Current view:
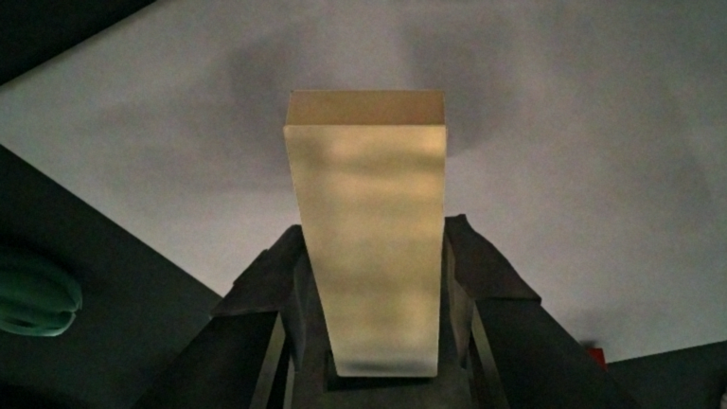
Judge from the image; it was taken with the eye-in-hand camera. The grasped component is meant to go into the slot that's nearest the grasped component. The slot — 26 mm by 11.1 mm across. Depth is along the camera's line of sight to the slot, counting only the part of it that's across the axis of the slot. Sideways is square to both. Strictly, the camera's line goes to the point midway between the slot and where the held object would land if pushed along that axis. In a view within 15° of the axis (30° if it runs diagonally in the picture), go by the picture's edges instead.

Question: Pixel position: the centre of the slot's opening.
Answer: (377, 366)
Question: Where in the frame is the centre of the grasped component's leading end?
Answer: (387, 360)
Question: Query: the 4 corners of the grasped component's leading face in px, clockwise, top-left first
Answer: (340, 343), (435, 342), (437, 377), (337, 377)
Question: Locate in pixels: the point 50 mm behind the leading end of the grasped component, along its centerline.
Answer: (376, 223)
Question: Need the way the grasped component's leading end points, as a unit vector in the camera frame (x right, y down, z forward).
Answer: [0.07, 0.70, 0.71]
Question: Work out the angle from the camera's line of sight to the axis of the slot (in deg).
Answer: 26 deg
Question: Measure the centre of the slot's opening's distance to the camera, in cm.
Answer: 17.3 cm
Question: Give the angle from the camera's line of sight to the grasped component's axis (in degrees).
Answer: 32 deg
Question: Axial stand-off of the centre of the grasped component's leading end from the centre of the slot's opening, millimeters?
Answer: 2.8 mm
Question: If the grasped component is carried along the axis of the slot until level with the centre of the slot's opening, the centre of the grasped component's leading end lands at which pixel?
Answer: (389, 364)
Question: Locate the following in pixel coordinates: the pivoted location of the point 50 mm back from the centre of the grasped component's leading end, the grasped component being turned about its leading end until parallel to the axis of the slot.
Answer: (337, 252)
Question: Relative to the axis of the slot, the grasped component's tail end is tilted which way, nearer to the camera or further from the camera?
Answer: Further
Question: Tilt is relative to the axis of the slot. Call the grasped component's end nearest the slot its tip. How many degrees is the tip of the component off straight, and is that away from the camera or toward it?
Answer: 3°, toward the camera
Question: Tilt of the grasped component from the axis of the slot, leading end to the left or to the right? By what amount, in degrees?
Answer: Left, 11 deg
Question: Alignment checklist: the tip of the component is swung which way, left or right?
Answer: left
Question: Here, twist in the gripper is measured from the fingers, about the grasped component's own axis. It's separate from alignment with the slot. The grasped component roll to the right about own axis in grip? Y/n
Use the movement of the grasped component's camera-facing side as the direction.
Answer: No
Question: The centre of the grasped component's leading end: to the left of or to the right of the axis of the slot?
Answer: Right
